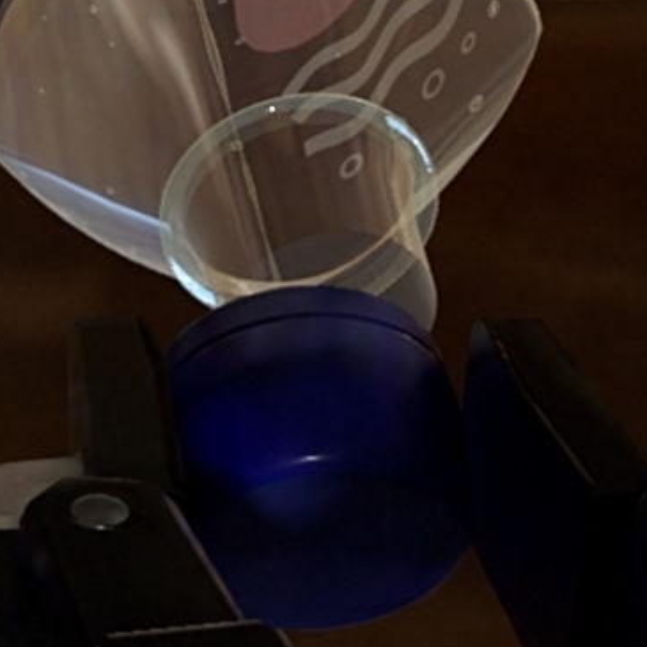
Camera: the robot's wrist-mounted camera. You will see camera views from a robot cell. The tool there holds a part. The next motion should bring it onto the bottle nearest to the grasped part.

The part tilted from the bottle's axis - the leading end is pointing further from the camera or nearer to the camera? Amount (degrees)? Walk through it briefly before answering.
If it were straight, the part would be seen about 43° from end-on
It's seen about 50° from end-on
Its back end leans 50 - 43 = 7° further from the camera, so its leading end points nearer to the camera
Answer: 7 degrees nearer
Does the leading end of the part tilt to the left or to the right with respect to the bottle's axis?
Right
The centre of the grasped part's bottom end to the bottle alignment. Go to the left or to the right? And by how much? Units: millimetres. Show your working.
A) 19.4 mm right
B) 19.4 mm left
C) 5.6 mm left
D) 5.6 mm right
Leading end at [293, 380], bottle at [331, 317]
Gap along the axis ≈ 8.1 mm
Pushed straight on, it lands at [280, 329]
Its miss has a component of 52.9 px to the left
Scale that way ≈ 9.48 px/mm
Offset = 52.9 / 9.48 = 5.6 mm
Answer: D
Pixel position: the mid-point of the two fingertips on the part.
[306, 397]
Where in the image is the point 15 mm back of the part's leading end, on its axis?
[313, 497]
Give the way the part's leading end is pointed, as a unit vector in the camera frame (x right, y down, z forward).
[-0.01, -0.71, 0.70]
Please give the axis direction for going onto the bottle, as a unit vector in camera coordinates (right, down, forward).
[-0.06, -0.62, 0.78]
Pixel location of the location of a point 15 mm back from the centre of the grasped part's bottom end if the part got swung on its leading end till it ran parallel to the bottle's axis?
[322, 484]
